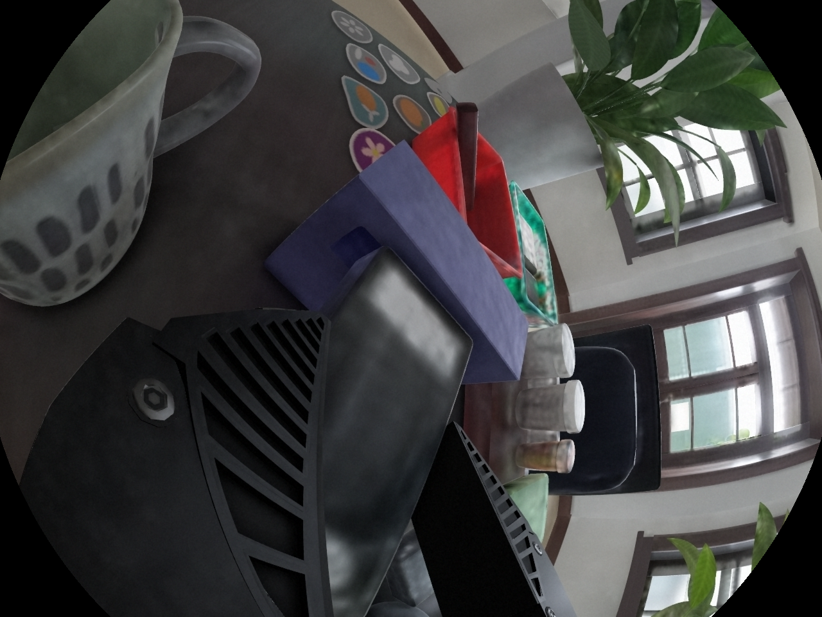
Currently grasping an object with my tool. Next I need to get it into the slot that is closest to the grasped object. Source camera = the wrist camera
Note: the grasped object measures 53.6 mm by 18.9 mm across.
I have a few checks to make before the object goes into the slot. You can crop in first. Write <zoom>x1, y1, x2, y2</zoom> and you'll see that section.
<zoom>230, 90, 650, 510</zoom>
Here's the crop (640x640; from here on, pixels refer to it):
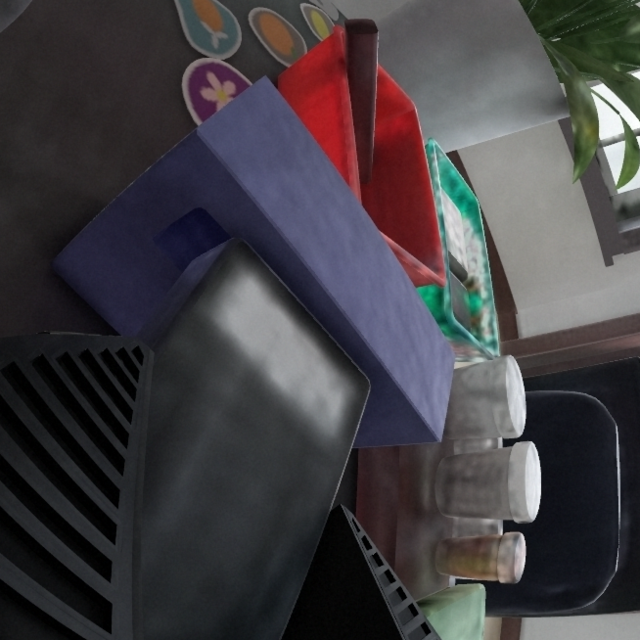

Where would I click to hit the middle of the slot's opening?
(254, 306)

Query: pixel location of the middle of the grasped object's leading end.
(289, 321)

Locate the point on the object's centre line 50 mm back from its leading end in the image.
(199, 502)

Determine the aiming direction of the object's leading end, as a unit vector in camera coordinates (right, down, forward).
[0.36, -0.71, 0.60]

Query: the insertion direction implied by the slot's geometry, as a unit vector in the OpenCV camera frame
[0.36, -0.72, 0.59]

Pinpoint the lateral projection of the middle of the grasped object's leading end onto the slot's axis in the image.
(251, 311)

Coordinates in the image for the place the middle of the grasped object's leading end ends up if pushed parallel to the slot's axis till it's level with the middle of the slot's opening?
(291, 316)

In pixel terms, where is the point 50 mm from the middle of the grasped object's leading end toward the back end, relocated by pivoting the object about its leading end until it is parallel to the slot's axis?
(200, 504)

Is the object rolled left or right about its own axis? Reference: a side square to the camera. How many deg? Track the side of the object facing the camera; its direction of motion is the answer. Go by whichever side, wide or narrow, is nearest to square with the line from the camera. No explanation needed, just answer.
right, 33.6 deg

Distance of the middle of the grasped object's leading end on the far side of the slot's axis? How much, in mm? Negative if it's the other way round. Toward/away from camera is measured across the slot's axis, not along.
-3.4

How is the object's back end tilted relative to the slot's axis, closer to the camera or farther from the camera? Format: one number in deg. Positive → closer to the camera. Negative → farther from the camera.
0.8

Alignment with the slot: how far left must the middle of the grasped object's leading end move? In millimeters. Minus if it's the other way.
9.5

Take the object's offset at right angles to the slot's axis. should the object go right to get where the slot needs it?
no

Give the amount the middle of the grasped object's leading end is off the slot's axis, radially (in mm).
10.1 mm
